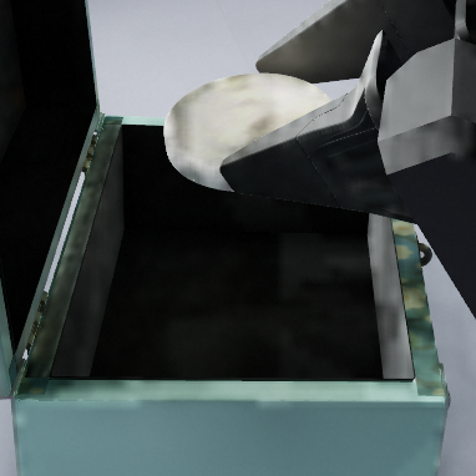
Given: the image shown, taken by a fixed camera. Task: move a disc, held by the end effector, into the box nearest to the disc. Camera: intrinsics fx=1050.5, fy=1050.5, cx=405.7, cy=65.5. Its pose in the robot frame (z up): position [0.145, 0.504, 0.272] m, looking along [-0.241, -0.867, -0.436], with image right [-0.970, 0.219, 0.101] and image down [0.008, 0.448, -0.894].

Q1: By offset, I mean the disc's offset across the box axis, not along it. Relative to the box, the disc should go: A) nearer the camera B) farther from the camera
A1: A
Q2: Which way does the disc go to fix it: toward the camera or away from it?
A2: Toward the camera, 1 mm.
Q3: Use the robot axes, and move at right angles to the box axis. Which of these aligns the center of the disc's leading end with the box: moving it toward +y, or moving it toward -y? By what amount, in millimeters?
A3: +y, 1 mm
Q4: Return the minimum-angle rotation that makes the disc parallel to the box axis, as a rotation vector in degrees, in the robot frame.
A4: [5, -7, 0]
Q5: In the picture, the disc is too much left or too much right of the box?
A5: Too much right
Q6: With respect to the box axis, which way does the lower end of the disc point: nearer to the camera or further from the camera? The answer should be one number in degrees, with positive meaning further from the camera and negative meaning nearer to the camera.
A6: 5
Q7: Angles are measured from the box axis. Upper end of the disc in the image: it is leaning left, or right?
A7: left
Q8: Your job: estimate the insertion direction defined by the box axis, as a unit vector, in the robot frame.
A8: [0.00, 0.00, -1.00]
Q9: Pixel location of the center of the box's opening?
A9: (245,232)
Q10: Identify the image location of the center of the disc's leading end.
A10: (253,140)
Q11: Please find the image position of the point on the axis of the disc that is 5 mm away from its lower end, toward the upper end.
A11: (251,127)
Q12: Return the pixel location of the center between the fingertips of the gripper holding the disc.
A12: (246,126)
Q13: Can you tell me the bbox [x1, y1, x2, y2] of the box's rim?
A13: [49, 124, 415, 379]
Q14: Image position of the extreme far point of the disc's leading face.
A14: (254,93)
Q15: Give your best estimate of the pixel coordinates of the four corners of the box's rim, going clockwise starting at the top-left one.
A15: (121,124), (377,133), (415,379), (49,377)
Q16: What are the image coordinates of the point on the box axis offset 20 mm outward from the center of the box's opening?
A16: (247,183)
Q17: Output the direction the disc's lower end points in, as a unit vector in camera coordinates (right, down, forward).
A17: [0.00, 0.85, 0.53]
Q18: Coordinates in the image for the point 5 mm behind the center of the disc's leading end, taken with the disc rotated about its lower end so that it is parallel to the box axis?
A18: (253,127)
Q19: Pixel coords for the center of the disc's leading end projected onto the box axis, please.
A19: (249,142)
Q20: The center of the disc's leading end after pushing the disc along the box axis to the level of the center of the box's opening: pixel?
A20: (249,229)
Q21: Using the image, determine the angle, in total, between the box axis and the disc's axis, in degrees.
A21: 8°
